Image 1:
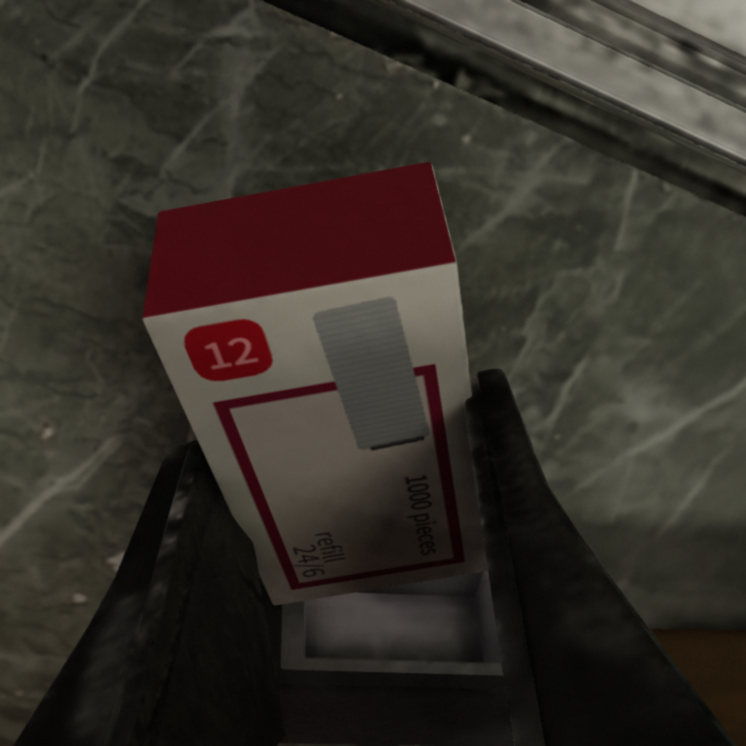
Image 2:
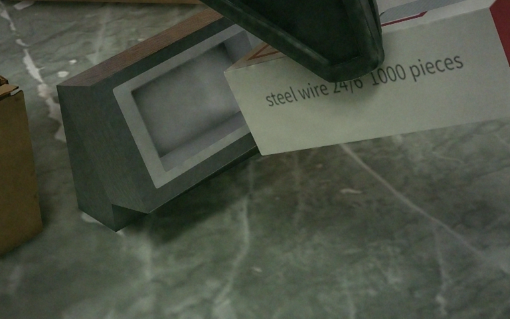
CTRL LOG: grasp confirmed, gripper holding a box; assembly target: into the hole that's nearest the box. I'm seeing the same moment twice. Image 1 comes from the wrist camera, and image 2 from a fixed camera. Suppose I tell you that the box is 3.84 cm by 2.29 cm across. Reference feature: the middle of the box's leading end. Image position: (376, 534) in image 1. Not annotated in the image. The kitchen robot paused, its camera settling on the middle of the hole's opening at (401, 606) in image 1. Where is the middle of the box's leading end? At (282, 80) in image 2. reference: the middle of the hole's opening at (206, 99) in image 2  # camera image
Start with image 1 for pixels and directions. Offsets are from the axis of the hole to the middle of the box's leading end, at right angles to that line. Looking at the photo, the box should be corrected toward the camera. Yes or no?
No

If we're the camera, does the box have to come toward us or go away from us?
away from us

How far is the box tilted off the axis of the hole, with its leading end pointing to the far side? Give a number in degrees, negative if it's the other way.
8

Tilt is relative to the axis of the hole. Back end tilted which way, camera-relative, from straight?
Toward the camera.

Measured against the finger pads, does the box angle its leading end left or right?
Left

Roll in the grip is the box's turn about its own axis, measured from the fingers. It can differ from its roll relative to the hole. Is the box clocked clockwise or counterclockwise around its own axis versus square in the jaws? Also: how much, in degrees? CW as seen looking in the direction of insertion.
5° counterclockwise

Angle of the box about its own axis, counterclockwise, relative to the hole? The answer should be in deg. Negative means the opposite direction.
2

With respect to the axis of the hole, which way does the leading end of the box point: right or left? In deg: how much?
16° right

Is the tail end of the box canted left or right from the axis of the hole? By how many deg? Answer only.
16° left

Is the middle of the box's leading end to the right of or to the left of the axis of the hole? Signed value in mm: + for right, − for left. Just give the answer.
-8.2
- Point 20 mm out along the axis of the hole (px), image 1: (419, 546)
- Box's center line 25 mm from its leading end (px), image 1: (352, 447)
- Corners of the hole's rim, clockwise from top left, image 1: (304, 553), (487, 562), (505, 663), (303, 657)
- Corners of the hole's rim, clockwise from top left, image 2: (129, 91), (244, 29), (274, 106), (165, 172)
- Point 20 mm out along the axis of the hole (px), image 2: (247, 101)
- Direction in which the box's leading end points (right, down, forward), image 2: [-0.75, 0.11, 0.66]
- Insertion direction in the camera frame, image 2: [-0.57, -0.08, 0.82]
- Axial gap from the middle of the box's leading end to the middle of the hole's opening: 25.0 mm
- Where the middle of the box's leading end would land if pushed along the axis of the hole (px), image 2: (229, 79)
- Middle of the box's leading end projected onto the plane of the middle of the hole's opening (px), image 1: (357, 612)

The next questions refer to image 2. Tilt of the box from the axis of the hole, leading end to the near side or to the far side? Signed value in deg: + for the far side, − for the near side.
-14
